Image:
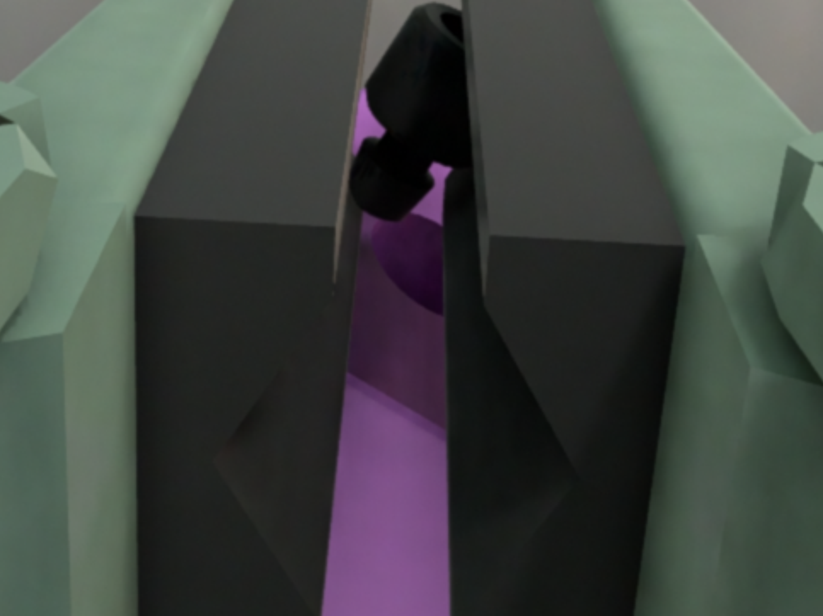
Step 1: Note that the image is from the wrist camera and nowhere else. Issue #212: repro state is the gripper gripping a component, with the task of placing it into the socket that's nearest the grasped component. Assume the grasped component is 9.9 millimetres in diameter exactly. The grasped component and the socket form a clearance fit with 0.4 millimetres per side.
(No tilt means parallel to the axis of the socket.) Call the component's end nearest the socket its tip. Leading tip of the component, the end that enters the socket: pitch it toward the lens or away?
Away
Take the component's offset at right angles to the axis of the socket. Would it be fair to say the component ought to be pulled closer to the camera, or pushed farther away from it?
pushed
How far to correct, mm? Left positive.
-6 mm
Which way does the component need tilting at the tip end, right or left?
Left
